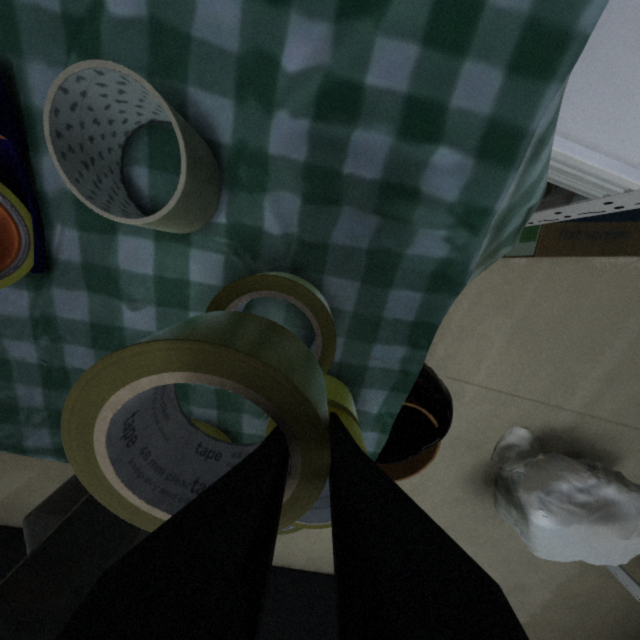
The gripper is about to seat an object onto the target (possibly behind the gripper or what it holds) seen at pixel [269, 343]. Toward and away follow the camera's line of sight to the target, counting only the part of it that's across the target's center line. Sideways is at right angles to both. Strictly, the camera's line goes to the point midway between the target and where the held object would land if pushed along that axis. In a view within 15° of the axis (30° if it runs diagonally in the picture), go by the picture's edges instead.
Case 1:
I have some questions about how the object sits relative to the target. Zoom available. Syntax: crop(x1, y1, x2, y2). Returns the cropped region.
crop(80, 220, 410, 550)
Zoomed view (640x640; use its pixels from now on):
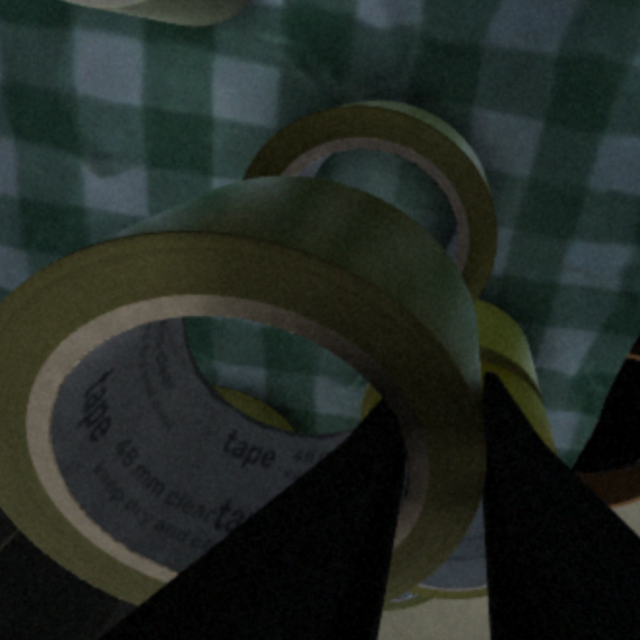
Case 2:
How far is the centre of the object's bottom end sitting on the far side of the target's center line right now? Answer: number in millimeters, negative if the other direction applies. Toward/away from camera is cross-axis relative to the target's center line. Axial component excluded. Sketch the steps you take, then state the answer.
Leading end at (308, 339), target at (367, 239)
Gap along the axis ≈ 45.1 mm
Pushed straight on, it lands at (347, 273)
Its miss has a component of 39.5 px farther from the camera
Scale that way ≈ 2.11 px/mm
Offset = 39.5 / 2.11 = 18.7 mm
Answer: 18.7
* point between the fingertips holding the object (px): (447, 394)
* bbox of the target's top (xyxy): [234, 105, 497, 350]
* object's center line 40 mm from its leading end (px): (242, 453)
